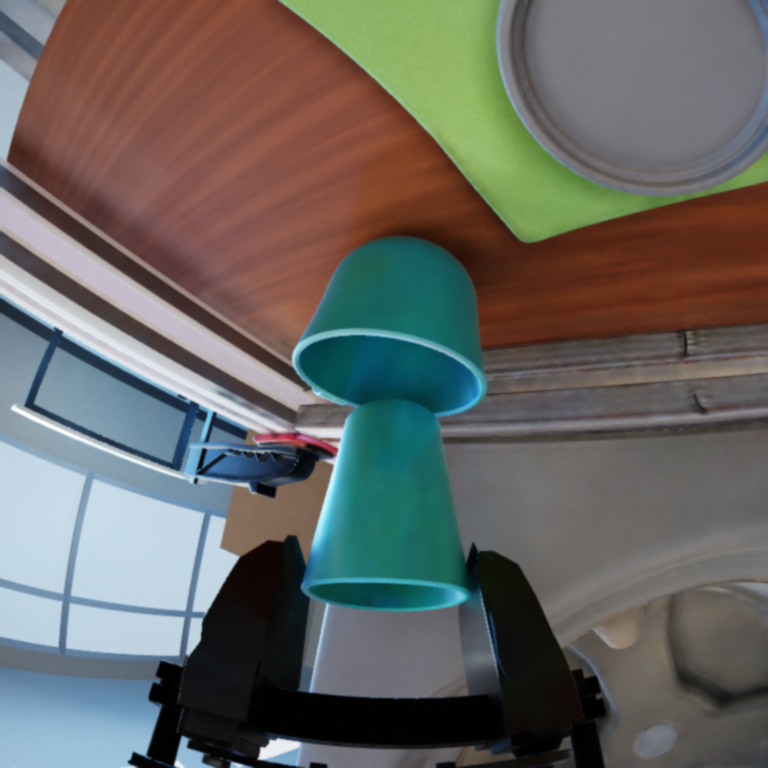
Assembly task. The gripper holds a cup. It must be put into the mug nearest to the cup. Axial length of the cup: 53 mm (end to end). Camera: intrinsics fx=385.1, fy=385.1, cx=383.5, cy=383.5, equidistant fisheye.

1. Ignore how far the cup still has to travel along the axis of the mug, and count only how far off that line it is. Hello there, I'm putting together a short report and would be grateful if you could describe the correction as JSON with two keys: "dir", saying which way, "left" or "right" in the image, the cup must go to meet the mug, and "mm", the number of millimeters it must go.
{"dir": "left", "mm": 4}
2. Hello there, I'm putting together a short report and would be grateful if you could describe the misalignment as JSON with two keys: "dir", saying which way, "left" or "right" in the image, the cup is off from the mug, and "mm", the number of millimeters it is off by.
{"dir": "right", "mm": 4}
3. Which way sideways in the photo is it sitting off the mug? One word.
right
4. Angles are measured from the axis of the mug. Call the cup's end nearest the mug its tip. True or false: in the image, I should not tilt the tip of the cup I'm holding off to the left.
True
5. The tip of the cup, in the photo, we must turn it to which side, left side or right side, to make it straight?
right
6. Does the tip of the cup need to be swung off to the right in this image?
Yes.
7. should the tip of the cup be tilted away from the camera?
no
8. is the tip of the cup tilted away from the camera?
yes
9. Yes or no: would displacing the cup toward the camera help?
Yes
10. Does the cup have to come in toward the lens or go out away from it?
in
